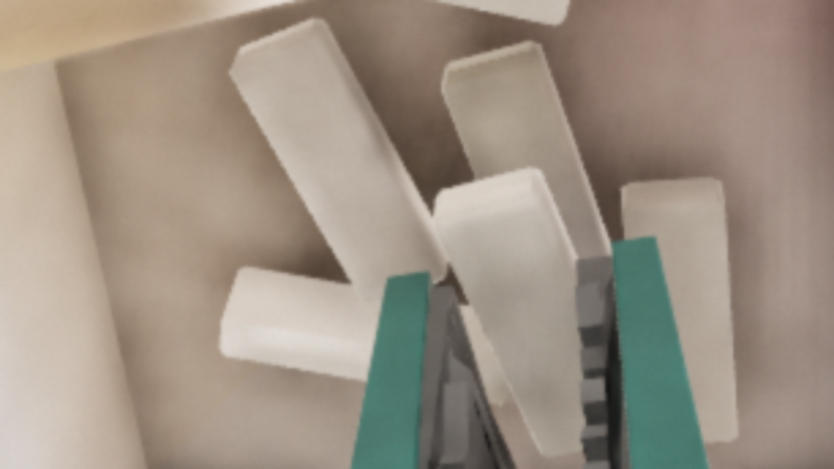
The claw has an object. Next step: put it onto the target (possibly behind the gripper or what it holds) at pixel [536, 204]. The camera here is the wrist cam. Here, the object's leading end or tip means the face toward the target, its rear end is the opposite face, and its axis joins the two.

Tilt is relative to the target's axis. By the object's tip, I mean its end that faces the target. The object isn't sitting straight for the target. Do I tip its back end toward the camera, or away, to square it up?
Toward
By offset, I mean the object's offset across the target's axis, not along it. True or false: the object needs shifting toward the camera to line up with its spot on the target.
True
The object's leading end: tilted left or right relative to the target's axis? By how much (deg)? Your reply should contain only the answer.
1° left
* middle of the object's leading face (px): (540, 299)
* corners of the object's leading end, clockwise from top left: (433, 187), (538, 160), (639, 401), (542, 421)
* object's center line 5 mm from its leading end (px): (540, 334)
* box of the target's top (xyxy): [437, 59, 628, 335]
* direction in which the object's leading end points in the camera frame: [0.09, -0.52, 0.85]
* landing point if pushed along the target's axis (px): (542, 234)
